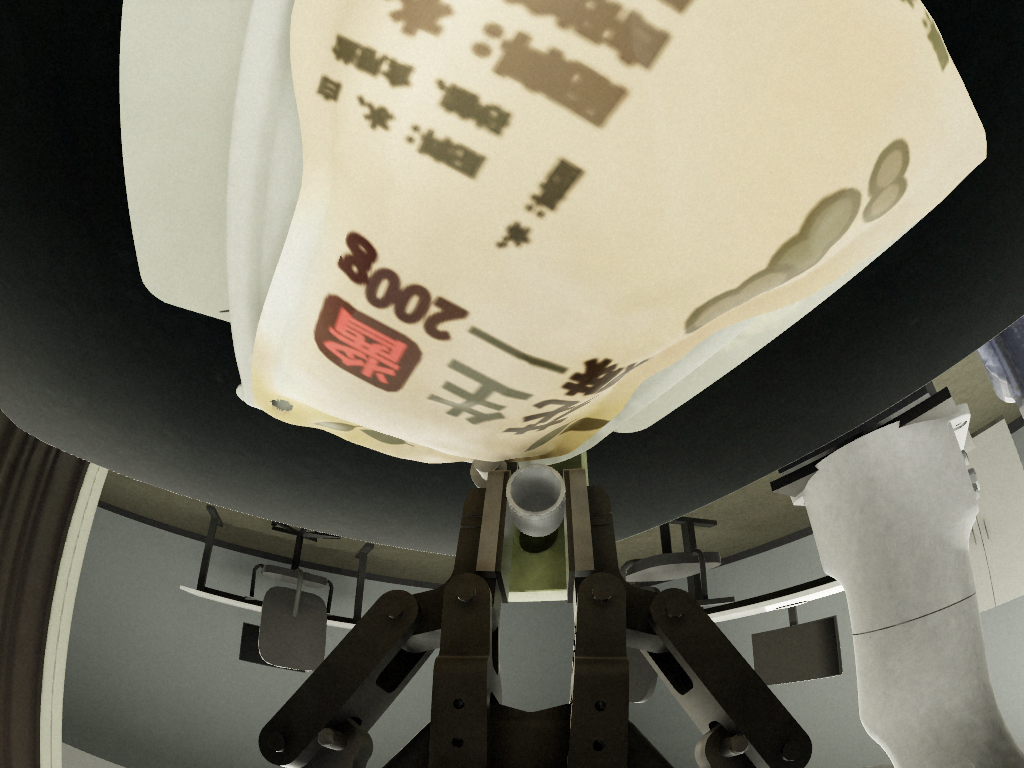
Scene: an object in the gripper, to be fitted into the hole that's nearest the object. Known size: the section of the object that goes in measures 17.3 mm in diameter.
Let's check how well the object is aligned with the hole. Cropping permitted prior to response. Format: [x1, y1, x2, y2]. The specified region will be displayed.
[460, 460, 620, 620]
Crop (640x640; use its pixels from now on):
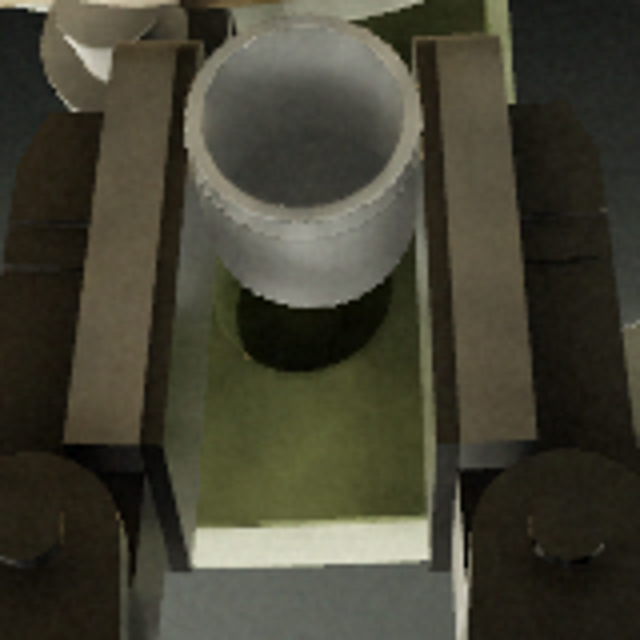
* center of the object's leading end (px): [312, 217]
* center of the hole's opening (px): [301, 283]
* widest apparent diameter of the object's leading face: 207 px
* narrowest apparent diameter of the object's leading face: 186 px
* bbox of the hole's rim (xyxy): [211, 197, 393, 372]
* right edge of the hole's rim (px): [393, 276]
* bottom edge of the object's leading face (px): [314, 313]
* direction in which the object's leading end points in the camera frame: [0.09, 0.64, 0.76]
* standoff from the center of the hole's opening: 30.2 mm
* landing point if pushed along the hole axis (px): [368, 305]

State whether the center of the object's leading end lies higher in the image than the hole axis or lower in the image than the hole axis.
lower

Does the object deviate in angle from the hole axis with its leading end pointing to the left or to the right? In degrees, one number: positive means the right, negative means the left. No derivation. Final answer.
-8

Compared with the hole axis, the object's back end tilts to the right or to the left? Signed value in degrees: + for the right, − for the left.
8

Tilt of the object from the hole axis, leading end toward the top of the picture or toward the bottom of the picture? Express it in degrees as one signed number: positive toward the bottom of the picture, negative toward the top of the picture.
6
